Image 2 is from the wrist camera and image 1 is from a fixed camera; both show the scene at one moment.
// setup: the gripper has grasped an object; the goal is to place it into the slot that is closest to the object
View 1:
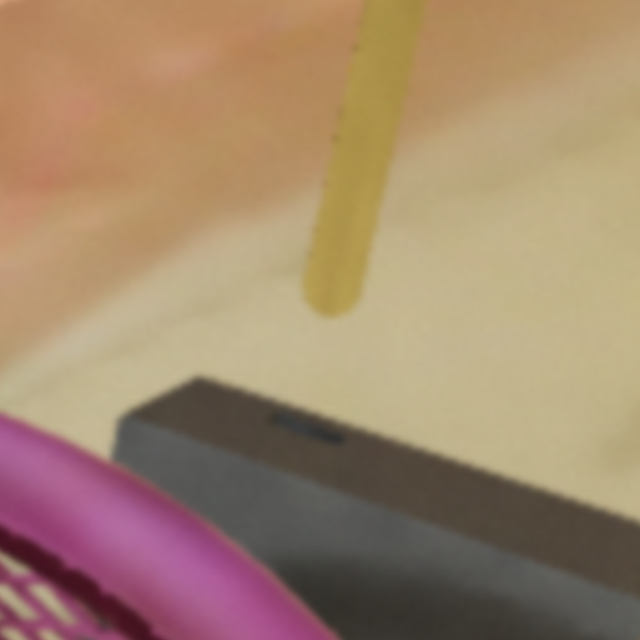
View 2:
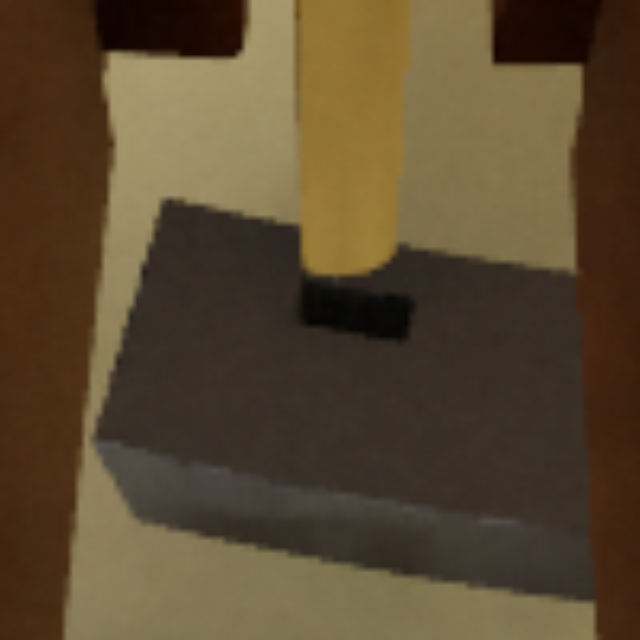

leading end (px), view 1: (325, 315)
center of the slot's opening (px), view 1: (306, 428)
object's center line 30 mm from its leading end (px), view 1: (390, 23)
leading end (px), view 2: (347, 266)
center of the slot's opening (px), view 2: (353, 310)
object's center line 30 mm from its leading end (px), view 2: (351, 60)
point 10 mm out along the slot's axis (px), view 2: (355, 276)
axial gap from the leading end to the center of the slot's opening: 0.0122 m
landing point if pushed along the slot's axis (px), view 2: (345, 308)
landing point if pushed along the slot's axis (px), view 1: (301, 426)
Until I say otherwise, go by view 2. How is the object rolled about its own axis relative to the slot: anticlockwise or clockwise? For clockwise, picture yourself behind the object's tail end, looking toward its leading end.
anticlockwise
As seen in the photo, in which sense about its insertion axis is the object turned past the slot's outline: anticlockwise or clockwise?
anticlockwise
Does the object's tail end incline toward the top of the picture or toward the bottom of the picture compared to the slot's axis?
up
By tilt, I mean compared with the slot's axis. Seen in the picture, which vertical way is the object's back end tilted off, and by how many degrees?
Up, 7.7°
